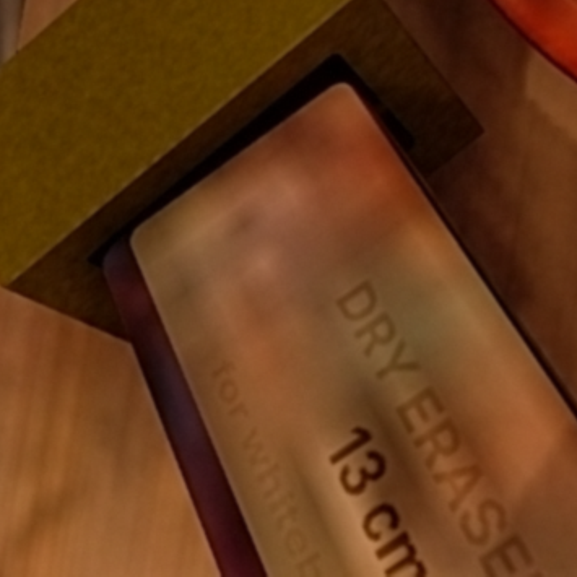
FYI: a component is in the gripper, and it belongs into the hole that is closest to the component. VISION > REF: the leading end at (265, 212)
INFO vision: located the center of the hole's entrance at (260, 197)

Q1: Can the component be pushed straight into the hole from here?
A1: Not yet. Swing the component's tail end 2.6° to the right and 7.4° away from the viewer, pivoting on its leading end. Twist it 3.9° anticlockwise, as seen from its tail end. Then slide it straight in.
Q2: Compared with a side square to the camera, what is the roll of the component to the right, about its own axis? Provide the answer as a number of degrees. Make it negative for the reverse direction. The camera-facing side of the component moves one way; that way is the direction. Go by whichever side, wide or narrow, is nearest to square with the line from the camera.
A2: -11.1
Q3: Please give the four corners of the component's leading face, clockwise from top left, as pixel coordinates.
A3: (98, 250), (341, 74), (418, 177), (201, 329)
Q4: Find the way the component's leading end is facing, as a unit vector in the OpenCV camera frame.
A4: [-0.39, -0.68, 0.62]
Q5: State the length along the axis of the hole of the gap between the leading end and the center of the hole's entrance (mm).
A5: 4 mm
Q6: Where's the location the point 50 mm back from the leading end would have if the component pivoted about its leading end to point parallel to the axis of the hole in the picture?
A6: (401, 432)
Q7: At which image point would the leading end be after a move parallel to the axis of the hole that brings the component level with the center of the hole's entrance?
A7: (257, 197)
